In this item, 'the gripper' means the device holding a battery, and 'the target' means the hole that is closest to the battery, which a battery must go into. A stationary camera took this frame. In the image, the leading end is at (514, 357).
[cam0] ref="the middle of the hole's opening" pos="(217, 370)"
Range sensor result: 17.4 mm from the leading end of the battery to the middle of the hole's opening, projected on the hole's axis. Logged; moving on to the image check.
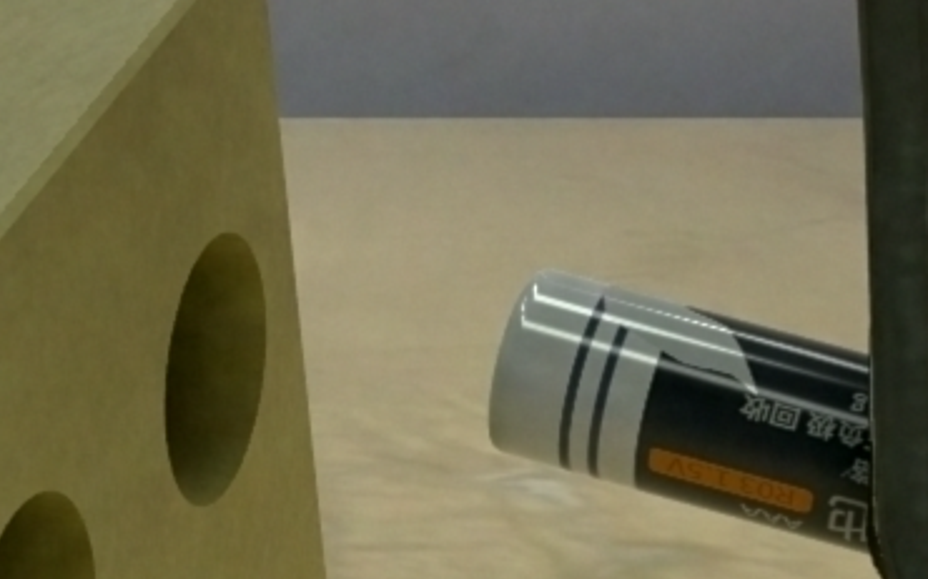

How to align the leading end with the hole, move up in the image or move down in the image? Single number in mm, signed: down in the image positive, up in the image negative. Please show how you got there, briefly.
Leading end at (514, 357), hole at (217, 370)
Gap along the axis ≈ 17.4 mm
Pushed straight in, it lands at (217, 320)
Its miss has a component of 49.2 px up in the image
Scale that way ≈ 17.82 px/mm
Offset = 49.2 / 17.82 = 2.8 mm
So: 2.8

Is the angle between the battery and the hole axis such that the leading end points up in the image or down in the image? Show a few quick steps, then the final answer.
Leading end at (514, 357)
10 mm back along its center line: (687, 405)
If it were straight, that would be at (690, 379)
The difference has a component of 25.4 px down in the image
At about 18.46 px/mm, that's 25.4 / 18.46 = 1.4 mm
Its tail end leans asin(1.4 / 10) = 8° that way, so its leading end points up in the image
So: Up
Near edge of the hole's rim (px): (166, 364)
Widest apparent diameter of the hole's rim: 276 px
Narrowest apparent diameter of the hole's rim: 97 px
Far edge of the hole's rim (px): (264, 375)
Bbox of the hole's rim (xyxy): [164, 231, 266, 506]
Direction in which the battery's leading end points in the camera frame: [-0.95, -0.27, 0.16]
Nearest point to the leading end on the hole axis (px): (512, 408)
